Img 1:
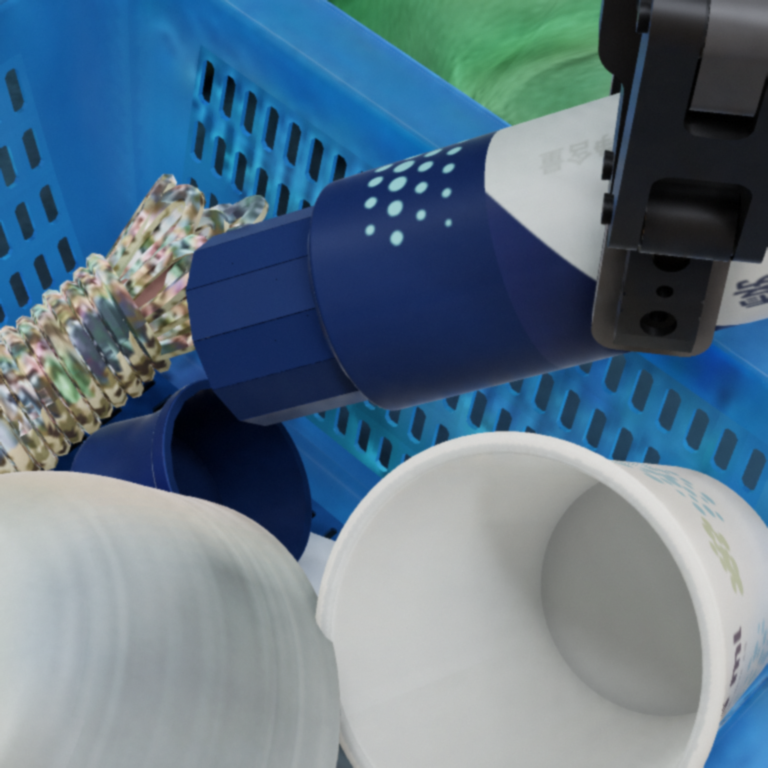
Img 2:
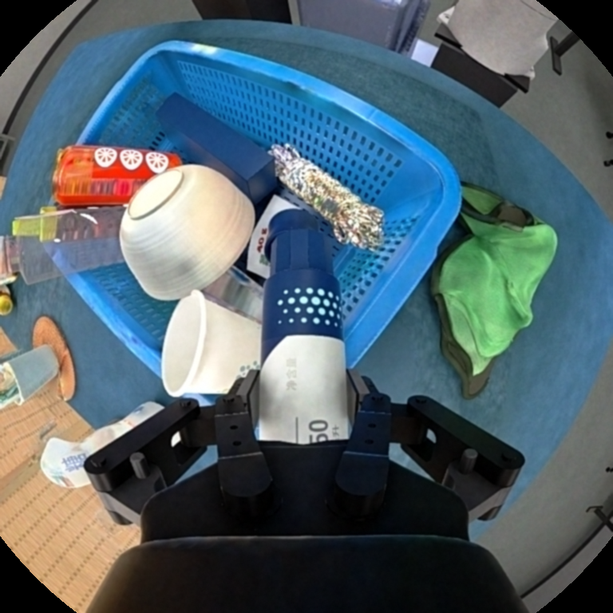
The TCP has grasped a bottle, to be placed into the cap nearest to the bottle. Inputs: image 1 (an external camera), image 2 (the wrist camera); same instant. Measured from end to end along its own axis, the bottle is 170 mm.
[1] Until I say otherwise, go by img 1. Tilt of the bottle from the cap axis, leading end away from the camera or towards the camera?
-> Towards
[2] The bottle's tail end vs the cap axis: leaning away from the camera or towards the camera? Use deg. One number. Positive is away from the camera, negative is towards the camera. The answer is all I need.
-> +9
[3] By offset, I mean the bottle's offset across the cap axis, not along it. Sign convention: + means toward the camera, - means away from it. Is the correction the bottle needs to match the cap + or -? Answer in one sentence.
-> The correction is -.
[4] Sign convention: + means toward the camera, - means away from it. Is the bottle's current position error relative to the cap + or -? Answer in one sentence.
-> The error is +.
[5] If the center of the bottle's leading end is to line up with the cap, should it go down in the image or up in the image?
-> Down
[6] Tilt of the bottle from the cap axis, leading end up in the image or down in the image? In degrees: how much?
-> 9° up
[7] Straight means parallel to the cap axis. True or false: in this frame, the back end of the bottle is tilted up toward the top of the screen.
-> False
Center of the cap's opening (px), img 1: (240, 477)
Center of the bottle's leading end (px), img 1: (239, 331)
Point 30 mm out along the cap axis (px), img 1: (340, 433)
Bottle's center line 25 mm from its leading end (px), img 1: (342, 302)
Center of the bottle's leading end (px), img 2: (301, 247)
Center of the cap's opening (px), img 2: (292, 252)
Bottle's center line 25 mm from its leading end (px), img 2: (302, 279)
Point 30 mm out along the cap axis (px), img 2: (290, 279)
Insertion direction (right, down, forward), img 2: [0.01, -0.82, 0.57]
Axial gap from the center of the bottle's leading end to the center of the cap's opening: 25.0 mm
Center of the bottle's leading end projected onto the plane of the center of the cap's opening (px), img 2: (302, 224)
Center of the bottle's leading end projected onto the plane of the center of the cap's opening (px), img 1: (157, 372)
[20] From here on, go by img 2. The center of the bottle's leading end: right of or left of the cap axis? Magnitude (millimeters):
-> 7.0 mm right
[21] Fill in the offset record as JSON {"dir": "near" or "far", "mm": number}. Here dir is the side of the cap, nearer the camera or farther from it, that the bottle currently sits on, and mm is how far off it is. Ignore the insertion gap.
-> {"dir": "near", "mm": 30.0}
